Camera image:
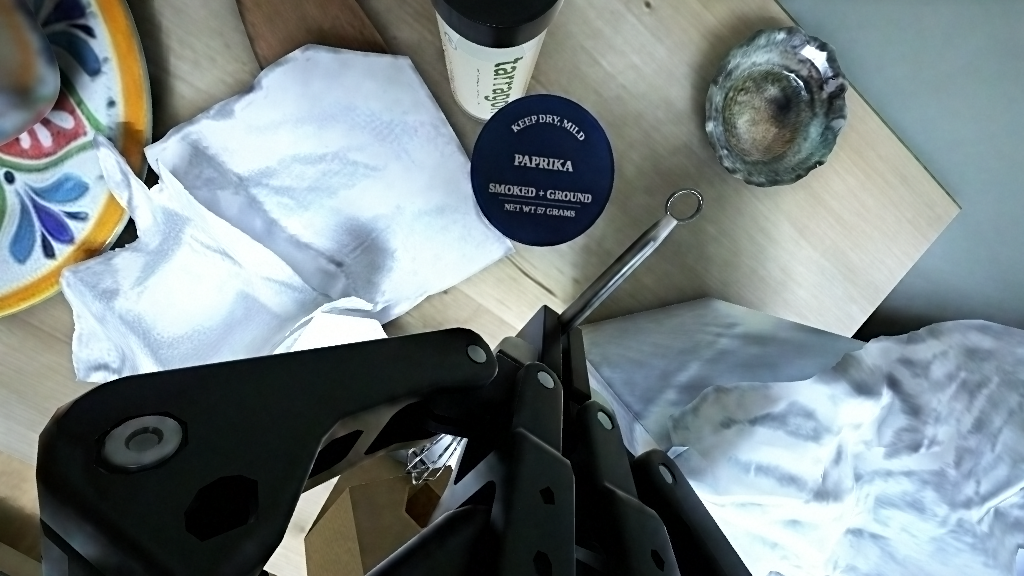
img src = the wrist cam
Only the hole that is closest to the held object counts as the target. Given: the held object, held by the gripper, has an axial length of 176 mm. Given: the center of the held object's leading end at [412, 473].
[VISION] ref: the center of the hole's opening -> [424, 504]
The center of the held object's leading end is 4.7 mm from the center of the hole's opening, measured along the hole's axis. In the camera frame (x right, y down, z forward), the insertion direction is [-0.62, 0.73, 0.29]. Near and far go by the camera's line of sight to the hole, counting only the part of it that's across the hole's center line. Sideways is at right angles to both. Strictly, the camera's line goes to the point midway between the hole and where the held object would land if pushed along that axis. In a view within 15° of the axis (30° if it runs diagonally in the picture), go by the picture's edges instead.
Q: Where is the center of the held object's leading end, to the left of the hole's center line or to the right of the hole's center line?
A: Left
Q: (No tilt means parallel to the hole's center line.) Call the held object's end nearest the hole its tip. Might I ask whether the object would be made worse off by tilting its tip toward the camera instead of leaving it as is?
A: No
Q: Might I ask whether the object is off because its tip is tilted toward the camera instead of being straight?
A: No
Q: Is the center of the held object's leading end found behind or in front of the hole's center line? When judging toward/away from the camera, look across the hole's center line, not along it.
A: Behind
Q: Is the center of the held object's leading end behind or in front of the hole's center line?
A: Behind
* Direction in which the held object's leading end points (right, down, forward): [-0.58, 0.69, 0.44]
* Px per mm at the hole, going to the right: 2.1
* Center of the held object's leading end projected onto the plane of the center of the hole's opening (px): [408, 479]
